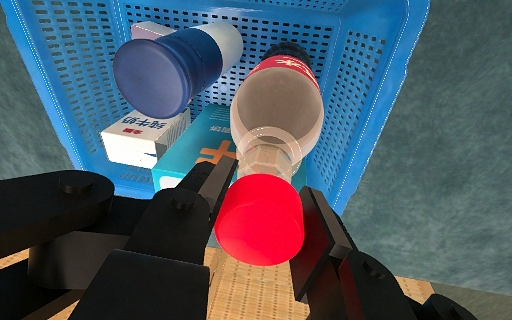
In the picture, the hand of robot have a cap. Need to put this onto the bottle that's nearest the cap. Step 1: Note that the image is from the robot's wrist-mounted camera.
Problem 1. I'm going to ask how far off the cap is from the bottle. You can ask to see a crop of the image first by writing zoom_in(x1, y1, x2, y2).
zoom_in(200, 130, 350, 280)
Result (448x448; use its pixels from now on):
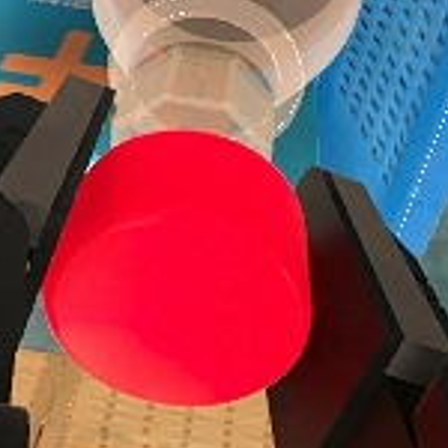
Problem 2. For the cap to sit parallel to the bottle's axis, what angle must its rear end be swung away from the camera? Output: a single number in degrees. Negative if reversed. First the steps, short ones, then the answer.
Leading end at [187, 223]
10 mm back along its center line: [179, 277]
If it were straight, that would be at [176, 284]
The difference has a component of 6.3 px toward the camera
At about 5.81 px/mm, that's 6.3 / 5.81 = 1.1 mm
Its rear end leans asin(1.1 / 10) = 6° that way, so its leading end points away from the camera
Answer: 6
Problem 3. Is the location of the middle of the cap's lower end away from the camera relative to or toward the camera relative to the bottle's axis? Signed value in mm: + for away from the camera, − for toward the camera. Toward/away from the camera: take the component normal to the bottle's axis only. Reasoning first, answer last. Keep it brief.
Leading end at [187, 223], bottle at [187, 162]
Gap along the axis ≈ 11.3 mm
Pushed straight on, it lands at [197, 166]
Its miss has a component of 1.7 px away from the camera
Scale that way ≈ 5.43 px/mm
Offset = 1.7 / 5.43 = 0.3 mm
Answer: 0.3
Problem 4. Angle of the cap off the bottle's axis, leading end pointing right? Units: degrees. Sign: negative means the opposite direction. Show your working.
Leading end at [187, 223]
10 mm back along its center line: [179, 277]
If it were straight, that would be at [176, 284]
The difference has a component of 1.1 px right
At about 8.68 px/mm, that's 1.1 / 8.68 = 0.1 mm
Its rear end leans asin(0.1 / 10) = 1° that way, so its leading end points left
Answer: -1
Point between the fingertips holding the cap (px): [187, 209]
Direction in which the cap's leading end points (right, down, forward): [0.12, -0.46, 0.88]
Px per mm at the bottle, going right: 7.1
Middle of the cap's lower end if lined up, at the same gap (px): [176, 219]
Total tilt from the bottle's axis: 6°
